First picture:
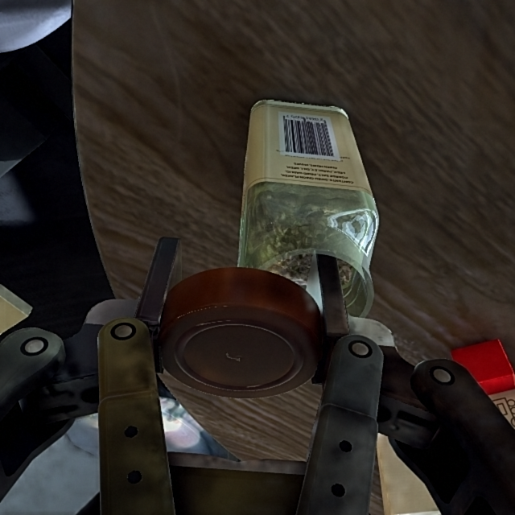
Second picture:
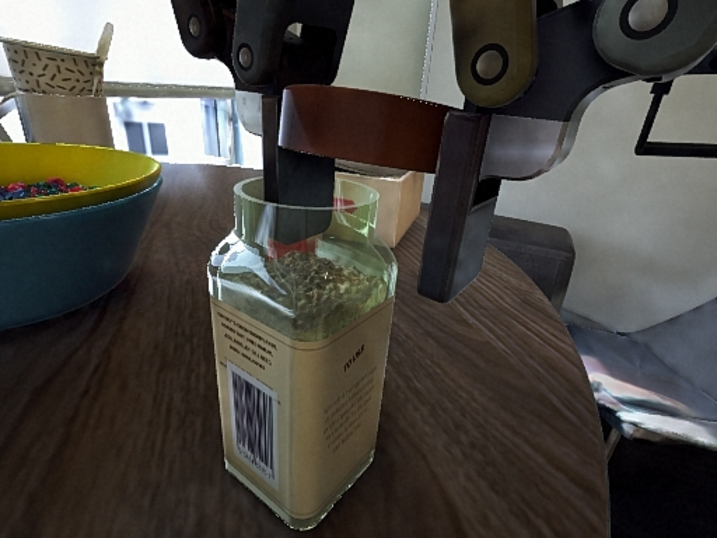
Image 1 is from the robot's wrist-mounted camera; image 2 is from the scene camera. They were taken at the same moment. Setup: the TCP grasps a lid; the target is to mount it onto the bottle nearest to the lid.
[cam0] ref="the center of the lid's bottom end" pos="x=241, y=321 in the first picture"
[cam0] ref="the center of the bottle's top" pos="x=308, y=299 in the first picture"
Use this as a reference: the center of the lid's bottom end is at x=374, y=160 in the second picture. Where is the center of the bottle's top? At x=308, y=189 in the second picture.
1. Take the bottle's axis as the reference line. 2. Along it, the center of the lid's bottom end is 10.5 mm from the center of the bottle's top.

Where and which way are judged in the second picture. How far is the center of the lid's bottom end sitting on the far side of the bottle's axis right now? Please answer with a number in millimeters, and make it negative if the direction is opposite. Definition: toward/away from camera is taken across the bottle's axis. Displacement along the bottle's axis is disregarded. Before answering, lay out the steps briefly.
The second picture: leading end at x=374, y=160, bottle at x=308, y=189
The first picture: leading end at x=241, y=321, bottle at x=308, y=299
Let g be the gap along the axis, d the offset away from the second picture's camera, and s the offset to the right in the second picture
s ≈ 16.1 mm
In the second picture it looks 7.3 mm out along the axis: 0.97 g + 0.23 d - 0.02 s = 7.3
In the first picture it looks 4.4 mm out along the axis: 0.68 g + 0.66 d + 0.31 s = 4.4
Solving: g = 10.7 mm, d = -11.9 mm
=> -11.9

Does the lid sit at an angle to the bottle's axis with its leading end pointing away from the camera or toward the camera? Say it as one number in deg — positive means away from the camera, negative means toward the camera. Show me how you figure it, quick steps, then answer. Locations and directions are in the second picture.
If it were straight, the lid would be seen about 81° from end-on
It's seen about 88° from end-on
Its back end leans 88 - 81 = 7° away from the camera, so its leading end points toward the camera
=> -7

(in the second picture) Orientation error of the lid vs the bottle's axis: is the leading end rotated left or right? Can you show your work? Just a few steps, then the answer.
Leading end at x=374, y=160
10 mm back along its center line: x=381, y=115
If it were straight, that would be at x=378, y=114
The difference has a component of 3.6 px right
At about 4.43 px/mm, that's 3.6 / 4.43 = 0.8 mm
Its back end leans asin(0.8 / 10) = 5° that way, so its leading end points left
=> Left
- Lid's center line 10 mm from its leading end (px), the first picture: x=239, y=351
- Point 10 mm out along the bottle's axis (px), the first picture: x=311, y=323
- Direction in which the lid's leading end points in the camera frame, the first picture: [0.03, -0.72, 0.70]
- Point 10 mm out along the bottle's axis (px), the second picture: x=309, y=151
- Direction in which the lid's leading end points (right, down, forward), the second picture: [-0.15, 0.94, 0.30]
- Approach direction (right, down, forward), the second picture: [-0.08, 0.91, 0.41]
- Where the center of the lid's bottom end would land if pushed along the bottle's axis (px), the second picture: x=370, y=204
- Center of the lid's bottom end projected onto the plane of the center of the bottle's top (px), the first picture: x=242, y=295

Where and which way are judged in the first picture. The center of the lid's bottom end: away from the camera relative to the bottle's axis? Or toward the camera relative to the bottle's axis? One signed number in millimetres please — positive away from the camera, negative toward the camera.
-1.9

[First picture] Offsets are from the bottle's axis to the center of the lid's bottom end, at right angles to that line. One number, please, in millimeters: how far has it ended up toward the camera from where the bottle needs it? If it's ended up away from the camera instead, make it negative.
+1.9 mm
